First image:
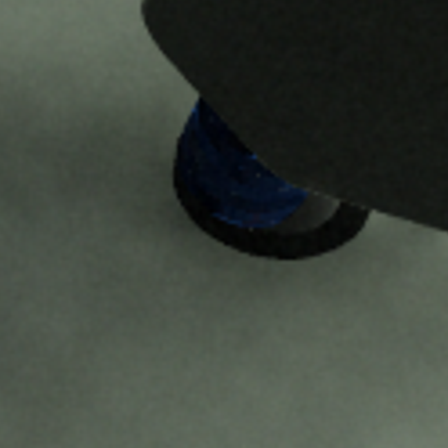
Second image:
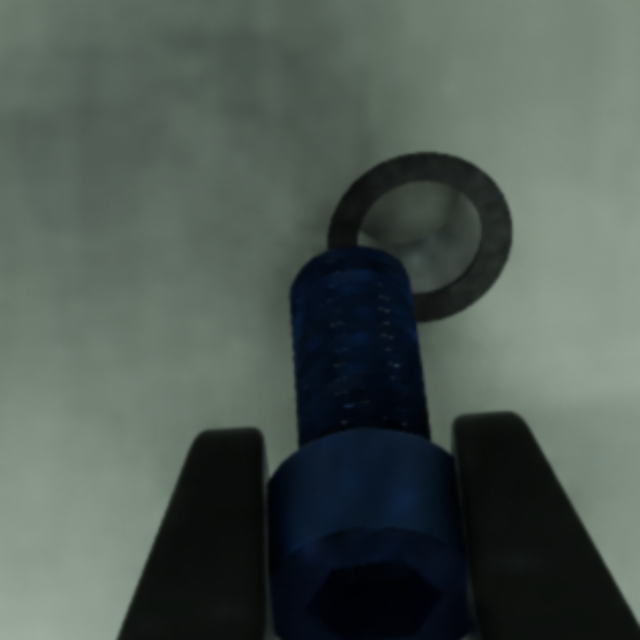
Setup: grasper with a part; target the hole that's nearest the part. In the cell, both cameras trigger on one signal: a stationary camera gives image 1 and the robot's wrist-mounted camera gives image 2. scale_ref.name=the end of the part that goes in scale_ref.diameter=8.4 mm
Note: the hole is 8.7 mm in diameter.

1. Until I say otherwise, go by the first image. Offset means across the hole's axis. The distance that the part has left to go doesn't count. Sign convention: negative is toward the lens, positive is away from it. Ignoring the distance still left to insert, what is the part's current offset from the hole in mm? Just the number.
-5
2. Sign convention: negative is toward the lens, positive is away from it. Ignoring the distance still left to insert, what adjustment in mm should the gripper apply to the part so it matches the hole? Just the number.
5
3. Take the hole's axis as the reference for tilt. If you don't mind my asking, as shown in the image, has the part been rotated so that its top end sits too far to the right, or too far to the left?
Its top end sits 10° too far to the right.
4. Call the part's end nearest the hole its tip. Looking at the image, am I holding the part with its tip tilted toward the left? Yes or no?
Yes
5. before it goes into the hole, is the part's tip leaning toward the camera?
no
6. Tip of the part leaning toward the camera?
No
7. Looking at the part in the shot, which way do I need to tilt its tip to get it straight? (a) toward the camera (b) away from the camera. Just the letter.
a
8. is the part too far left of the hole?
yes
